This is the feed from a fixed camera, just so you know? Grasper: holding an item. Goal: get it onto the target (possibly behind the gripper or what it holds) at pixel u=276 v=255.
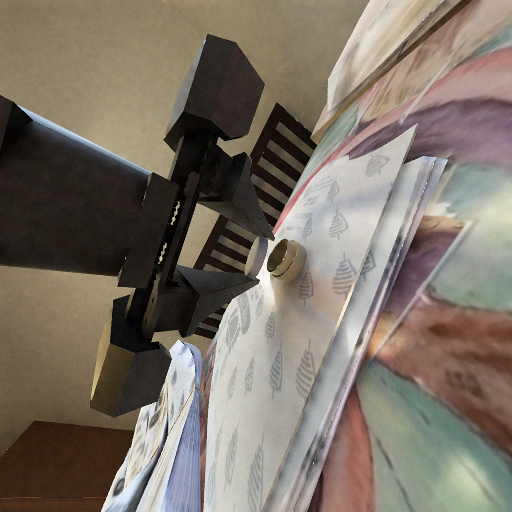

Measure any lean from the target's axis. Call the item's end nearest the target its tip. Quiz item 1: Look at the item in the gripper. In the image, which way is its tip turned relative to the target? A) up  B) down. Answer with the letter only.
A
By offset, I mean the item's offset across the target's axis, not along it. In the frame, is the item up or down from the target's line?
It's down from the line in the frame.
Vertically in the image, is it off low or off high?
Low
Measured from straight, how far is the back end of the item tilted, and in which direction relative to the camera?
6°, away from the camera
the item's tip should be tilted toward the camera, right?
no
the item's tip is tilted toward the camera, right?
yes
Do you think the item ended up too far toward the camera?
No
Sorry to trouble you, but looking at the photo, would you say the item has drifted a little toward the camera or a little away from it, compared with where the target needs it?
away
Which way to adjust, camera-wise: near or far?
Near.
